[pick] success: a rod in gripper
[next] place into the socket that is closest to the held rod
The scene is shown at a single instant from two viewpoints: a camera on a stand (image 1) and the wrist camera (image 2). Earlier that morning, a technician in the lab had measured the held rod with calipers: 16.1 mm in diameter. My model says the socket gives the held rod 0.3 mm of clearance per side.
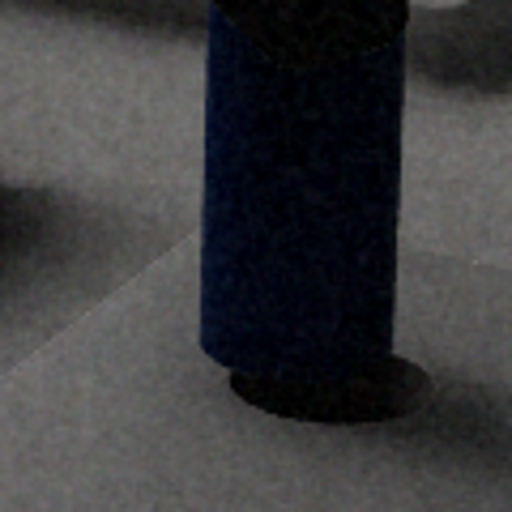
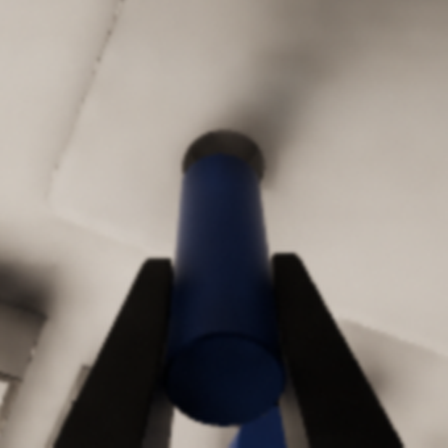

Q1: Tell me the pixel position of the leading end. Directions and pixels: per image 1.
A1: (295, 346)
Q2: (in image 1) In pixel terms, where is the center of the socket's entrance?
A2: (332, 382)
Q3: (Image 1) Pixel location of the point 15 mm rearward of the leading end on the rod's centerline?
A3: (302, 177)
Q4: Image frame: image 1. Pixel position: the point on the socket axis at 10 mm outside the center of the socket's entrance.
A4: (338, 270)
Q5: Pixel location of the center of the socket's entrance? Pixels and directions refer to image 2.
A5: (223, 167)
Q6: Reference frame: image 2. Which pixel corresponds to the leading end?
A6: (220, 188)
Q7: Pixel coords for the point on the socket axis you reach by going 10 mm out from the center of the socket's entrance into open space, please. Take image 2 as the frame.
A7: (224, 192)
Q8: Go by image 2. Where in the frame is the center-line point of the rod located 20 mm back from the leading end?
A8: (221, 247)
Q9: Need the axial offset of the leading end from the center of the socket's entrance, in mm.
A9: 2.7 mm
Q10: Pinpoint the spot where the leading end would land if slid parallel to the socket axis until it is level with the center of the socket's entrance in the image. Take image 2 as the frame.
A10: (220, 181)
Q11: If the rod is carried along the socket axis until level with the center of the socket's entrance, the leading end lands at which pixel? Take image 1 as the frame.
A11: (294, 377)
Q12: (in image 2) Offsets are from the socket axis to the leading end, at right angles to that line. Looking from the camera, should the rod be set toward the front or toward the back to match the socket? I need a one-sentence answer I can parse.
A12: It should be set toward the front.
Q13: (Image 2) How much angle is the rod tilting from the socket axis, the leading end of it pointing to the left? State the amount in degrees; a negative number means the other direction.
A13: 1
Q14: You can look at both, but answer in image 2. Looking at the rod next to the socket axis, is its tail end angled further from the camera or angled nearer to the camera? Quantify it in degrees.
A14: Further, 1°
